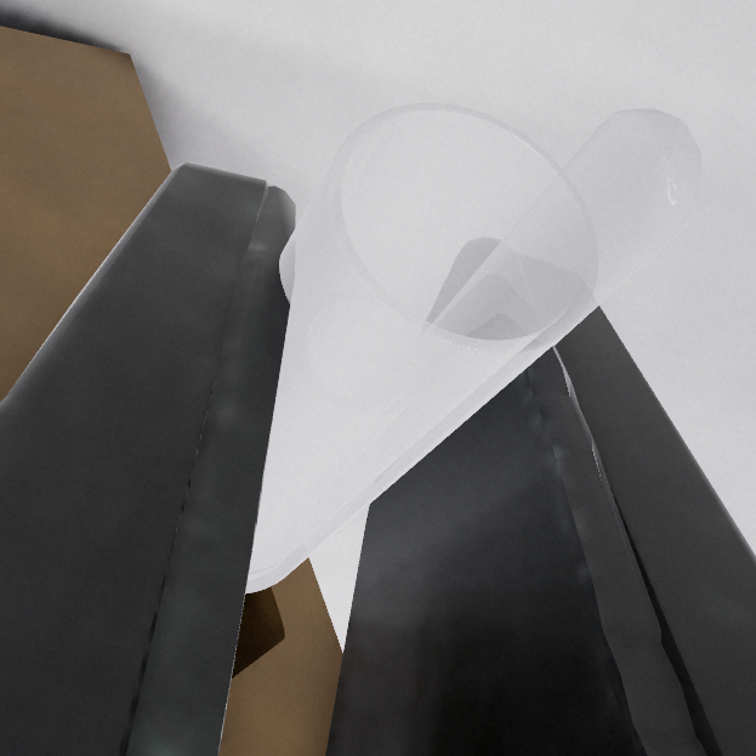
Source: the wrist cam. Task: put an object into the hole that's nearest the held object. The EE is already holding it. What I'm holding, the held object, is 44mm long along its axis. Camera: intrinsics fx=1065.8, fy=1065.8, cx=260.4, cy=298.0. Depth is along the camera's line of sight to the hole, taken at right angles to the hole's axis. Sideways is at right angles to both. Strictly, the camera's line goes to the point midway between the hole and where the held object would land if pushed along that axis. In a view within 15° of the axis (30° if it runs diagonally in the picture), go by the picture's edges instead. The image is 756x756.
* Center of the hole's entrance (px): [182, 610]
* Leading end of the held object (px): [255, 507]
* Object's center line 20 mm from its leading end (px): [346, 400]
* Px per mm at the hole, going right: 12.5
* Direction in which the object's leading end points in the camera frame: [-0.26, 0.47, 0.85]
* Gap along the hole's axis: 15 mm
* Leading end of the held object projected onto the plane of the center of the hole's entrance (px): [167, 597]
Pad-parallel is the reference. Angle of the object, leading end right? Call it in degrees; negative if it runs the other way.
-1
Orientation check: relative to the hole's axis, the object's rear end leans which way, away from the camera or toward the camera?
Toward
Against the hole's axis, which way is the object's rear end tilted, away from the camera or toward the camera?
Toward
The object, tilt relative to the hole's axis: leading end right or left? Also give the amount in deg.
1 deg right
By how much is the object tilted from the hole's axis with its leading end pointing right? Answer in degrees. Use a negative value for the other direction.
1
